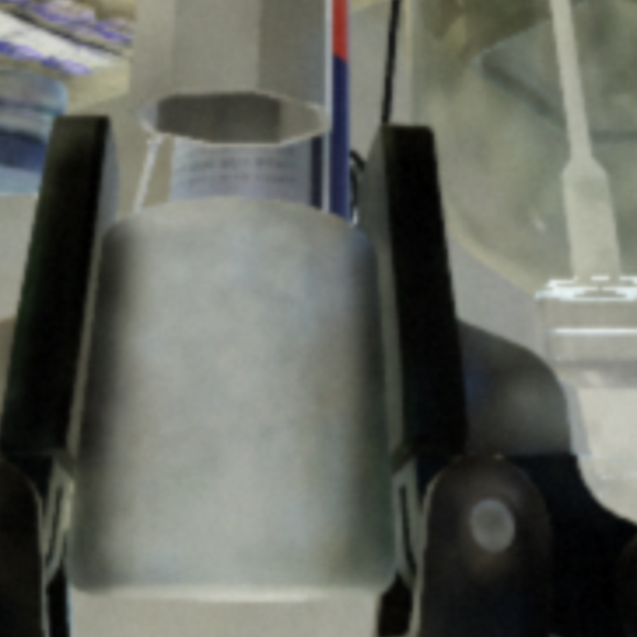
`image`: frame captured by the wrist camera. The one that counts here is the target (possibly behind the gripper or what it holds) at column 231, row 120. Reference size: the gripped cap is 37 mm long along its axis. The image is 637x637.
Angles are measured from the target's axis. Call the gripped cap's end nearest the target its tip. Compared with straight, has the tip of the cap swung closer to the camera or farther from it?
farther
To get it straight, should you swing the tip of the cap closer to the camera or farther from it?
closer
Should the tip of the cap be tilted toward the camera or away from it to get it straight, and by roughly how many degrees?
Toward the camera, 11°
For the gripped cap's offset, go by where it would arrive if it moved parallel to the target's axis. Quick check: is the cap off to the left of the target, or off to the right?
It's off to the right.
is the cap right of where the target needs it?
yes
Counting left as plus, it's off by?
-1.8 mm
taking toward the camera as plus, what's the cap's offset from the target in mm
+6.4 mm
